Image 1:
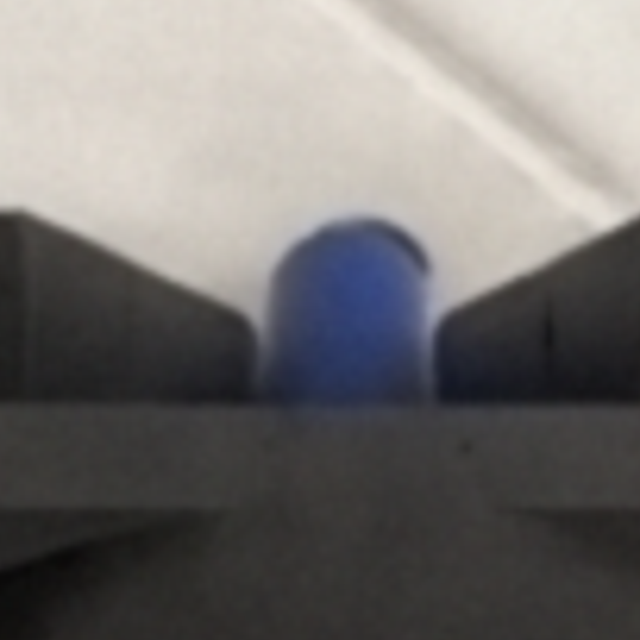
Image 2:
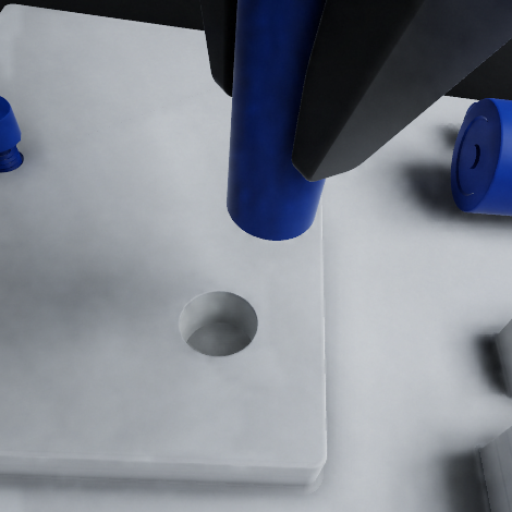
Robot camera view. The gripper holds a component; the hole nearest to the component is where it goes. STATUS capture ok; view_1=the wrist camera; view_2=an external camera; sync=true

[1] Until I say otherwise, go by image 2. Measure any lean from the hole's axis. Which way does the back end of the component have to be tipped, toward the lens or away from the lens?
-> Away from the lens
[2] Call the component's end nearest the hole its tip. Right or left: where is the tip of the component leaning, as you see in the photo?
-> left
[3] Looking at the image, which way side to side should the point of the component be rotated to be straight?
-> Right
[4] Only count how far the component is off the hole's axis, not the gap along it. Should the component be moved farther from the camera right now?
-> No
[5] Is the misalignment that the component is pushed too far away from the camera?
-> Yes
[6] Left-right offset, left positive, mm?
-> -9.2 mm
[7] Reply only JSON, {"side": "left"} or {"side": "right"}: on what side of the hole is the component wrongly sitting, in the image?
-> {"side": "right"}
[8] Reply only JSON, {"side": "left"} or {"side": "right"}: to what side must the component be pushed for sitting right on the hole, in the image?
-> {"side": "left"}
